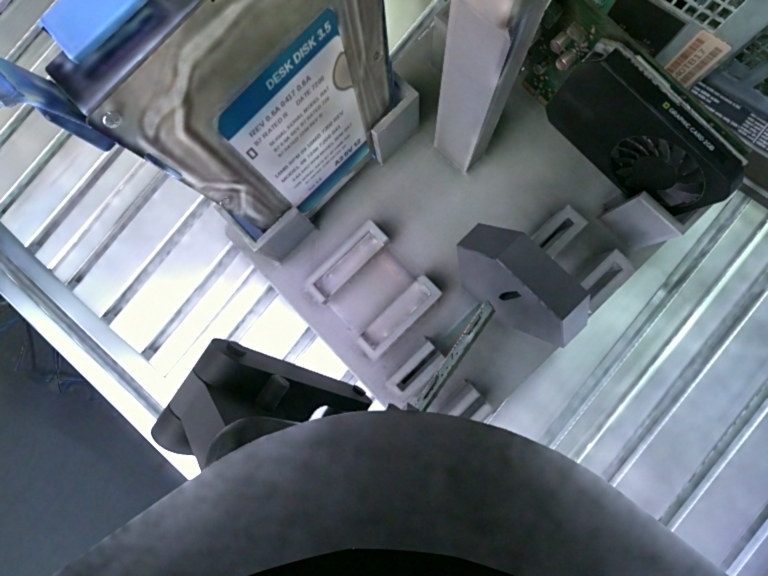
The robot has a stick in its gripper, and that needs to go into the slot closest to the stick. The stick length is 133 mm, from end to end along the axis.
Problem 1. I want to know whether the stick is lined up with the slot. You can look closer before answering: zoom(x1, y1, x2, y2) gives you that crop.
zoom(370, 230, 590, 450)
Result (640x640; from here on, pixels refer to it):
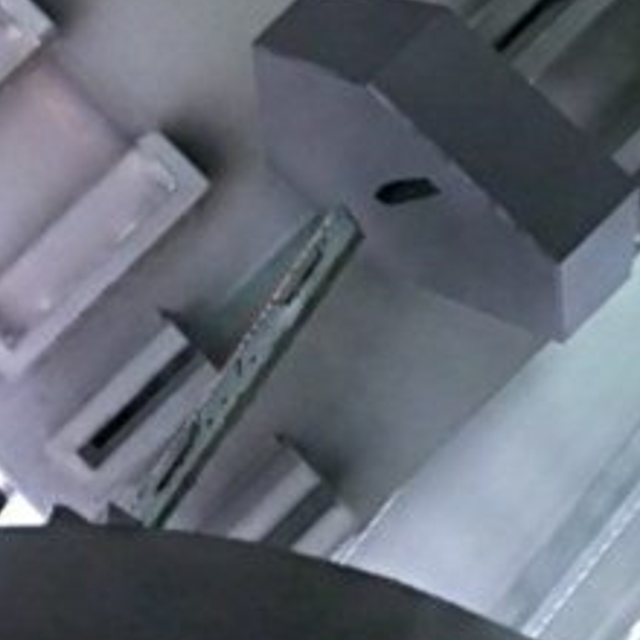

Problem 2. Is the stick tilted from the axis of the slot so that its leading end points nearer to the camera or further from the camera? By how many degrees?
15° nearer

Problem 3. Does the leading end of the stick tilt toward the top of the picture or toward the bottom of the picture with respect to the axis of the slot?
up

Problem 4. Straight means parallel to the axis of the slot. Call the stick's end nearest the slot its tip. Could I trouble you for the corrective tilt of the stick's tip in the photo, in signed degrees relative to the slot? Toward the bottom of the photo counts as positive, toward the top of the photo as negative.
+10°
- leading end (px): [351, 216]
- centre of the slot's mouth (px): [401, 191]
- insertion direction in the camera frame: [0.71, -0.70, 0.01]
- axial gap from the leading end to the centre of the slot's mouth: 0.0080 m
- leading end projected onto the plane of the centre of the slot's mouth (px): [388, 179]
